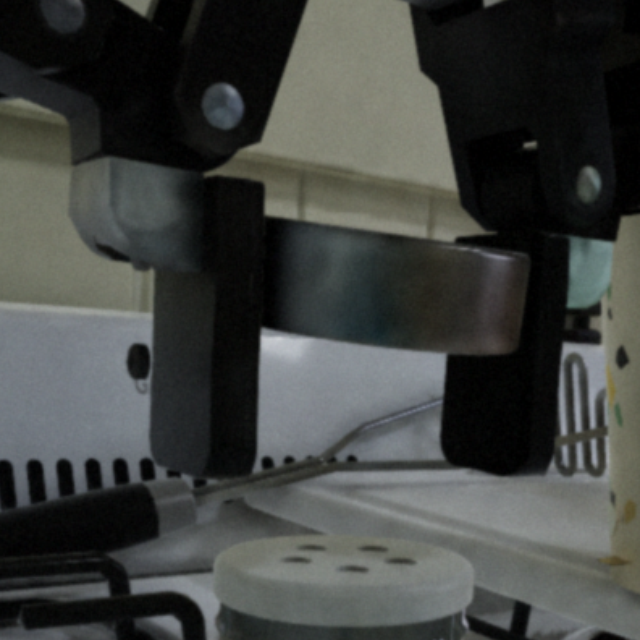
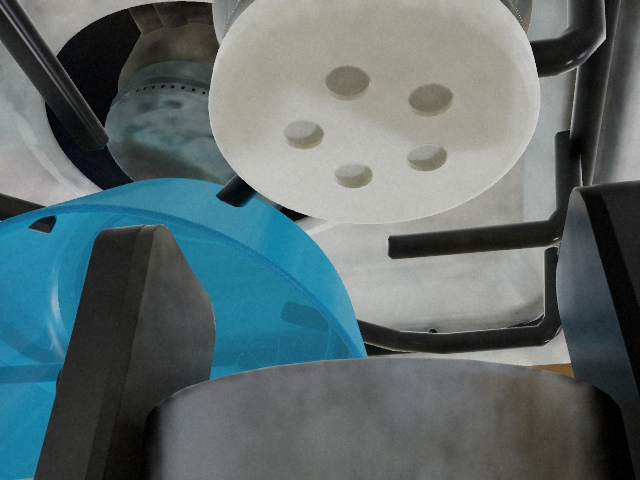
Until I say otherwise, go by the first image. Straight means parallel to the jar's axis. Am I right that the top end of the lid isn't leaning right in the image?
No
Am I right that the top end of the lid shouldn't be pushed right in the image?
Yes
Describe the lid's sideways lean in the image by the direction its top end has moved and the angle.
Right, 4°
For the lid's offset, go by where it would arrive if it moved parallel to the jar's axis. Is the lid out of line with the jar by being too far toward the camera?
Yes
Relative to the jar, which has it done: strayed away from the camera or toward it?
toward
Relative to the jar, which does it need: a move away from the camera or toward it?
away
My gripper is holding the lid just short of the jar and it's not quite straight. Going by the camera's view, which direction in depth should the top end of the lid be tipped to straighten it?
Away from the camera
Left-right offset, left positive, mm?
-2 mm
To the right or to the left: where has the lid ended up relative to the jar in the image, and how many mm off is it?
To the right, 2 mm
